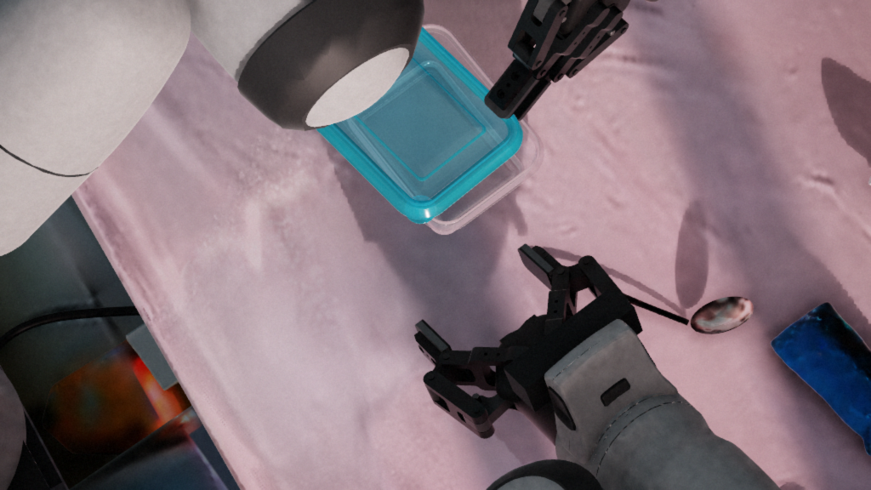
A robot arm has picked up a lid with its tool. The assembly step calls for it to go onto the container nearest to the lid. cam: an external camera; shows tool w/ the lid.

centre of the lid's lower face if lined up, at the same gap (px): (439, 109)
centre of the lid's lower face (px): (407, 115)
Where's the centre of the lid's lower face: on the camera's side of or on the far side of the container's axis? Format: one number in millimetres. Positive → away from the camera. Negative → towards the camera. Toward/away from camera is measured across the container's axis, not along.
-6.4
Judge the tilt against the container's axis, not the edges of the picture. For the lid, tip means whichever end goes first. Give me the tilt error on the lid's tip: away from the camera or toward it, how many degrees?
Toward the camera, 9°
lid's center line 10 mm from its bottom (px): (407, 108)
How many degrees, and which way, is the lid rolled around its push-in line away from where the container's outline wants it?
4° counterclockwise.
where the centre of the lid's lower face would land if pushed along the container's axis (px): (407, 129)
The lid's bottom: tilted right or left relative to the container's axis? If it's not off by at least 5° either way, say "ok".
ok
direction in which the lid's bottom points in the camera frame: [-0.01, 0.45, 0.89]
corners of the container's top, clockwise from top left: (326, 92), (436, 13), (552, 153), (441, 234)
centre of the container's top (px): (438, 122)
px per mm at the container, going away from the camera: 1.3
